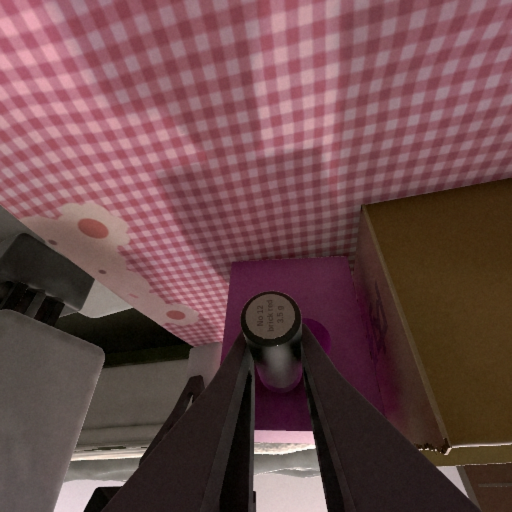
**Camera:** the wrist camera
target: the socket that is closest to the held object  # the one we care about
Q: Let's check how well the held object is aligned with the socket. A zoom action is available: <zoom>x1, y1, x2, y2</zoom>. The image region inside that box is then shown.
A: <zoom>120, 260, 350, 490</zoom>
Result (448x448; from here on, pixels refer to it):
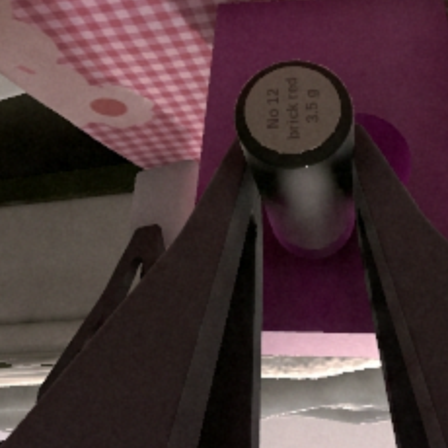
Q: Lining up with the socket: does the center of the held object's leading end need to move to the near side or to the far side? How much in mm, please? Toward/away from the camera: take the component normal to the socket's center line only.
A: 15.4 mm to the far side
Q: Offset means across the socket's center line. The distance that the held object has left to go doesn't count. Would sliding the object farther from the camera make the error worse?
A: No
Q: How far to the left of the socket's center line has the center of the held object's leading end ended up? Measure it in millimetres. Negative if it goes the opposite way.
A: 13.1
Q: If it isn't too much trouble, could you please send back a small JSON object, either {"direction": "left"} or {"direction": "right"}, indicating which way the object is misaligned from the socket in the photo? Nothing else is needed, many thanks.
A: {"direction": "left"}
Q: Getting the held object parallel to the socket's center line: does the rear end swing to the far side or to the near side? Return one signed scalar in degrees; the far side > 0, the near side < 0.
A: -1
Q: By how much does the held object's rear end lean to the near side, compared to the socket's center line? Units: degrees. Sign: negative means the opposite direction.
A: -1
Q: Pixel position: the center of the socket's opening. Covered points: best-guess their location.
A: (361, 157)
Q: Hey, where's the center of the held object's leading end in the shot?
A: (312, 212)
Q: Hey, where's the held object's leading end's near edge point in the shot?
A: (311, 258)
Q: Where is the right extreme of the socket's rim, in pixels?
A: (411, 158)
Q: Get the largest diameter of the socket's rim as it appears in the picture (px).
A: 100
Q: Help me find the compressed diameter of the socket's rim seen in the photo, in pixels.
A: 92
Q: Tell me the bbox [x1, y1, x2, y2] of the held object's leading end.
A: [270, 171, 354, 258]
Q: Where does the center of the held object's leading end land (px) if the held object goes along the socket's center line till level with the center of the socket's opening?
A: (312, 215)
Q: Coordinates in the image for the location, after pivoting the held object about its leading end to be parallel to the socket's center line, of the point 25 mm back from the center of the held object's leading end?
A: (306, 175)
